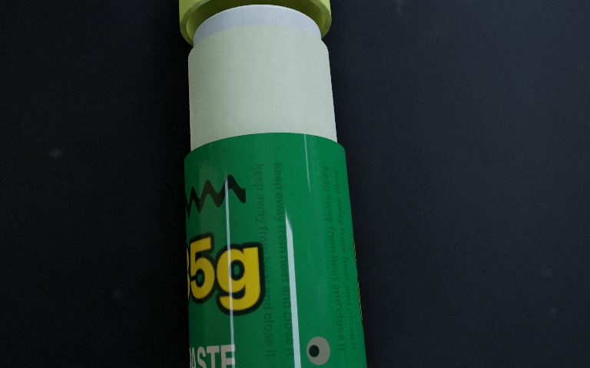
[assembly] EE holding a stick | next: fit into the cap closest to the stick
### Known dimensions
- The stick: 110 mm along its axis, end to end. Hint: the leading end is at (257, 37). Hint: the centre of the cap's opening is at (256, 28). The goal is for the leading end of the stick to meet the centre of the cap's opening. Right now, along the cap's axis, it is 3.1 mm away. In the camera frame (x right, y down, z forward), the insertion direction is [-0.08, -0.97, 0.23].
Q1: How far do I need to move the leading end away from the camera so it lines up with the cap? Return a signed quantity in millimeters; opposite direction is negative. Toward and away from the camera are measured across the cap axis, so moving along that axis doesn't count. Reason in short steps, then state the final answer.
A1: Leading end at (257, 37), cap at (256, 28)
Gap along the axis ≈ 3.1 mm
Pushed straight in, it lands at (256, 23)
Its miss has a component of 5.1 px nearer to the camera
Scale that way ≈ 2.5 px/mm
Offset = 5.1 / 2.5 = 2.0 mm
=> 2.0

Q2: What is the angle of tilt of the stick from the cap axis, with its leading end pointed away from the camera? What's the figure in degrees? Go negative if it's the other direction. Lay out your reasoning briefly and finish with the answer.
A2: If it were straight, the stick would be seen about 62° from end-on
It's seen about 61° from end-on
Its back end leans 62 - 61 = 1° nearer to the camera, so its leading end points further from the camera
=> 1

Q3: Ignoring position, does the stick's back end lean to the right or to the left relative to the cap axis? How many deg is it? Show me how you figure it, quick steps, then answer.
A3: Leading end at (257, 37)
50 mm back along its center line: (274, 295)
If it were straight, that would be at (275, 296)
The difference has a component of 1.1 px to the left
At about 5.72 px/mm, that's 1.1 / 5.72 = 0.2 mm
Its back end leans asin(0.2 / 50) = 0° that way
=> 0°

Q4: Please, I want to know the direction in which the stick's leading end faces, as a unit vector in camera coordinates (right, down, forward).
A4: [-0.07, -0.96, 0.25]

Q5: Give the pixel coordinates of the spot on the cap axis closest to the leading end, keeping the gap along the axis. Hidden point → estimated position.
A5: (257, 42)
